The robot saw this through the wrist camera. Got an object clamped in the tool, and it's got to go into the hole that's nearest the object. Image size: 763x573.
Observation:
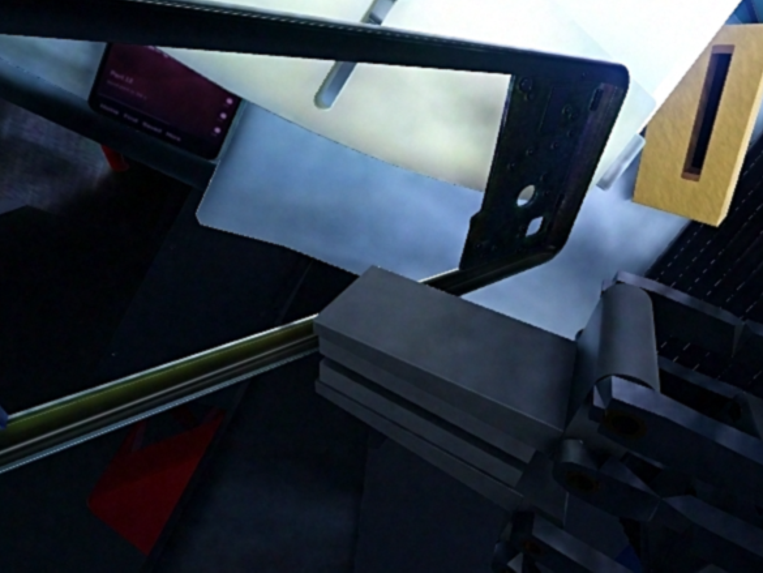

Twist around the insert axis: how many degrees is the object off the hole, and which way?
13°, clockwise

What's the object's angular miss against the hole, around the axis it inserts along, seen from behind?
13 degrees clockwise

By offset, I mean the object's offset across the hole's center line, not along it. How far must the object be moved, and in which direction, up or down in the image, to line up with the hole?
3 mm up

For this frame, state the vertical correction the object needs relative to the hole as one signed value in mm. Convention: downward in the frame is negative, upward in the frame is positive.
+3 mm

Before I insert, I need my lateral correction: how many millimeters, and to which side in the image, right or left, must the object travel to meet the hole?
4 mm, left

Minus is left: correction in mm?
-4 mm

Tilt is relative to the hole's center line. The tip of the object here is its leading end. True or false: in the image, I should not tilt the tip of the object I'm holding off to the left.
False

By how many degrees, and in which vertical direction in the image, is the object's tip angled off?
4° down

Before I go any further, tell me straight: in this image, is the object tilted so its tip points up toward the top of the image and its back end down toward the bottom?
No
